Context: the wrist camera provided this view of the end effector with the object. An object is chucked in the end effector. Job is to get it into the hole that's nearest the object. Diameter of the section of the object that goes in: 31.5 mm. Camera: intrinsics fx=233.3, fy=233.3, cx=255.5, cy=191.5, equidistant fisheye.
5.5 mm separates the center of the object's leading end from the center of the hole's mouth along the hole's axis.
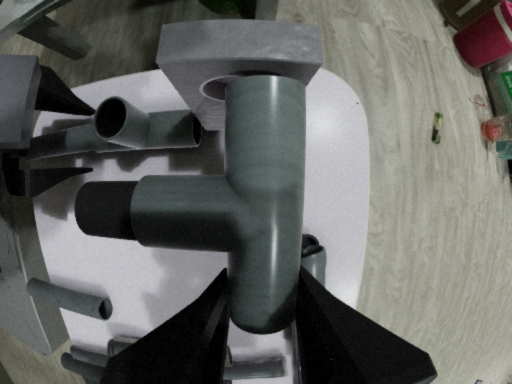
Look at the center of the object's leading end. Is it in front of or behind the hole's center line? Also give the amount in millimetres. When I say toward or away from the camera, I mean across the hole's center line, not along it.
in front, 18.1 mm

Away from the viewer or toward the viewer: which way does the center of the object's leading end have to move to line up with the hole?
away

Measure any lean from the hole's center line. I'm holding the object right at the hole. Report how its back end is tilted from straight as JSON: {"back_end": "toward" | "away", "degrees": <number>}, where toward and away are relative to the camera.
{"back_end": "away", "degrees": 7}

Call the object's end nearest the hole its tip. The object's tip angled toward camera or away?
toward

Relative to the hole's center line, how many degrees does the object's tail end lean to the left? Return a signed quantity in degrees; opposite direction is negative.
0

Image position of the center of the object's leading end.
(265, 87)

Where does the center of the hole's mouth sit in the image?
(236, 90)

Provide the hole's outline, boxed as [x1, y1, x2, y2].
[202, 76, 271, 101]

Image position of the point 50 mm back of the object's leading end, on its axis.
(264, 211)

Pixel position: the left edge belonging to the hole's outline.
(203, 91)

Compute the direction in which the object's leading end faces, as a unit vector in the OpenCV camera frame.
[0.01, -0.99, -0.17]

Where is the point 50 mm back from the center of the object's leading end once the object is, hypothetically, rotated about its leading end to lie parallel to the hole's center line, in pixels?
(264, 214)

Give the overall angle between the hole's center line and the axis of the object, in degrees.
7°
